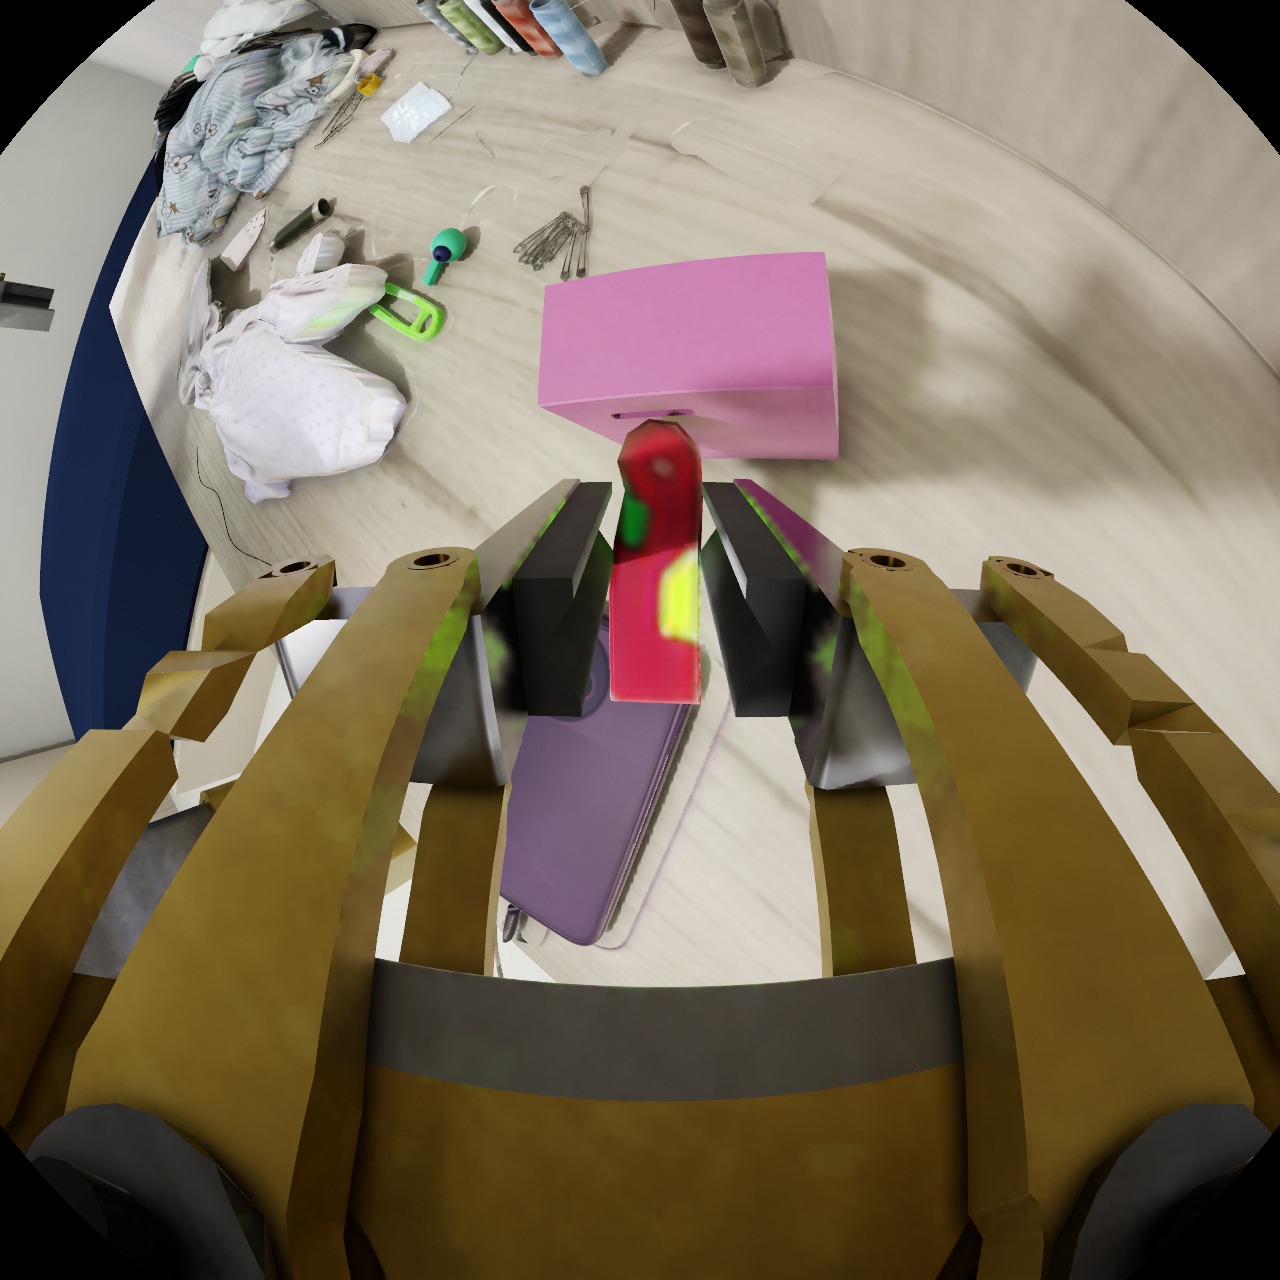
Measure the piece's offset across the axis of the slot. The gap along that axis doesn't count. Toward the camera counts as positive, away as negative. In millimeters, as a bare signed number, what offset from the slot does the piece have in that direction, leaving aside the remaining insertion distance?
4
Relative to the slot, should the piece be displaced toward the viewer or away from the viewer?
Away from the viewer
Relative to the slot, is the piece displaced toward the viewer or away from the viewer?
Toward the viewer
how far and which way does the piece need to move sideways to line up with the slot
2 mm left
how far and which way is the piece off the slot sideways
2 mm right
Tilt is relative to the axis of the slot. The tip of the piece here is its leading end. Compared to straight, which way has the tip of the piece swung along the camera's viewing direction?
Toward the camera
